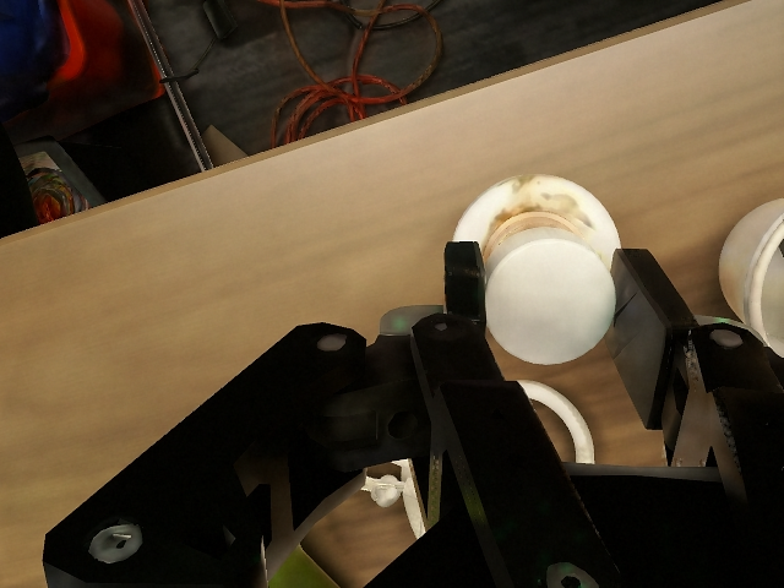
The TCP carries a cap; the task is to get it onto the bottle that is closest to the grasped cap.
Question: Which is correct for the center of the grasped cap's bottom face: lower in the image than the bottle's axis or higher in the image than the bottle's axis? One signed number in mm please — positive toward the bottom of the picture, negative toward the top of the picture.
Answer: 3

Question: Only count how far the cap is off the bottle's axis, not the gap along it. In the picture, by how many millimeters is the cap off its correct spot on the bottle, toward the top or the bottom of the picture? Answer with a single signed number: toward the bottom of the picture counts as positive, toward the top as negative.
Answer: +3 mm

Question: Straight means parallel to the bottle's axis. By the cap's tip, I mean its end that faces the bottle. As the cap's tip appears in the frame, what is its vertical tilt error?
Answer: Tip tilted up

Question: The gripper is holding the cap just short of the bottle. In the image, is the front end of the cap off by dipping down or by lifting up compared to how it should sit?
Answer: up

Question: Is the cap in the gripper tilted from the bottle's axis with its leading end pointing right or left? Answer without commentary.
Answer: Left

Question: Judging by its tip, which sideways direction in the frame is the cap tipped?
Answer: Left
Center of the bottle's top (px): (538, 270)
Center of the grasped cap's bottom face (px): (542, 289)
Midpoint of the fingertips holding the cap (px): (538, 283)
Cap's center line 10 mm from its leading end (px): (548, 302)
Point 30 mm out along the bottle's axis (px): (544, 290)
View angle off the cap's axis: 17 deg

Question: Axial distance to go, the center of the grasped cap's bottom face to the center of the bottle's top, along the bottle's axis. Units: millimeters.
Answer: Unclear when looking along the axis: about 2 to 21 mm. A side view would help.
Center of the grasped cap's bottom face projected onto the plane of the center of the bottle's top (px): (540, 283)
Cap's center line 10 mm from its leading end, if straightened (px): (543, 296)
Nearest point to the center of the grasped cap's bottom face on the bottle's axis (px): (540, 275)
